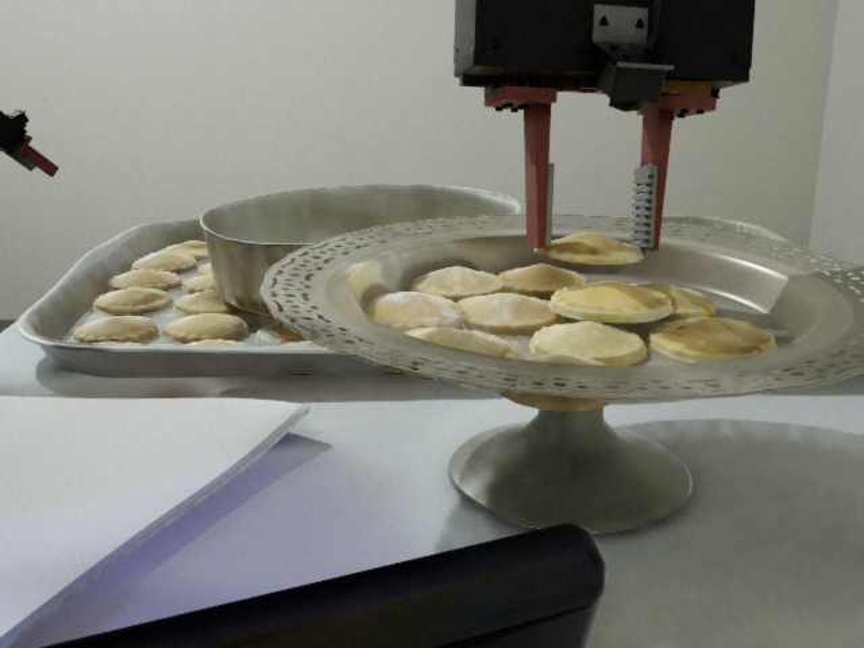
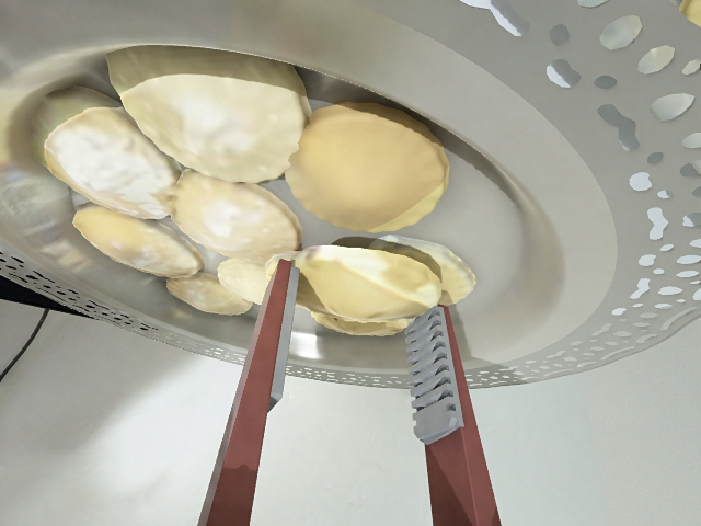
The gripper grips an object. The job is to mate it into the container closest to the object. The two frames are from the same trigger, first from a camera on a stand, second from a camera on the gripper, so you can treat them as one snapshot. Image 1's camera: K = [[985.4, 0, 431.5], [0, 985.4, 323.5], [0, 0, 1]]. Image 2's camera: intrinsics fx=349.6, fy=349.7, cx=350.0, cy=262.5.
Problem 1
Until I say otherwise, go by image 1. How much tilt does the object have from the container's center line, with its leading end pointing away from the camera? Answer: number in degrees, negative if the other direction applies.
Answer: -4
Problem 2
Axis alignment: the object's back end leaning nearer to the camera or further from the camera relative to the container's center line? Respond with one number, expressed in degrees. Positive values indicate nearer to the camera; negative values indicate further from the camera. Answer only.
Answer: -4
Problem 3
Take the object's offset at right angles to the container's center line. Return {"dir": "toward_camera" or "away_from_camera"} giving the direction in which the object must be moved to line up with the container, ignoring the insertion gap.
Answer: {"dir": "toward_camera"}
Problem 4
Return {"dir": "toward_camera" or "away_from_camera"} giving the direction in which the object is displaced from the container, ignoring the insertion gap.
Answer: {"dir": "away_from_camera"}
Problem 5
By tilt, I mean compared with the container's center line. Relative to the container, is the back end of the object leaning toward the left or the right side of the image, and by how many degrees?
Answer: Toward the right side, 2 degrees
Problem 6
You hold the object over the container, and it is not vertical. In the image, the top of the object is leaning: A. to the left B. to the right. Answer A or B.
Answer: B
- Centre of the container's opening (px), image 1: (580, 286)
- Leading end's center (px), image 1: (590, 254)
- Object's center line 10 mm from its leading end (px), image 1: (592, 235)
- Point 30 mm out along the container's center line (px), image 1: (583, 223)
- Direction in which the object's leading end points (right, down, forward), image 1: [-0.05, 0.97, 0.25]
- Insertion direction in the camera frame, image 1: [0.00, 0.95, 0.31]
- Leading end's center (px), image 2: (364, 286)
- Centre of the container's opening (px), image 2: (285, 297)
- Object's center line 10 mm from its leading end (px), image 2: (362, 312)
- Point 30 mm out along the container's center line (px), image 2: (266, 365)
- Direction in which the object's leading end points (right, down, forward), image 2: [0.08, -0.84, 0.53]
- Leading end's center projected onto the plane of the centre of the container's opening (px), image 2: (366, 276)
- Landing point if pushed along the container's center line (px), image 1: (589, 262)
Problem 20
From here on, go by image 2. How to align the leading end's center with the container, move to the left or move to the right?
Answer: Left
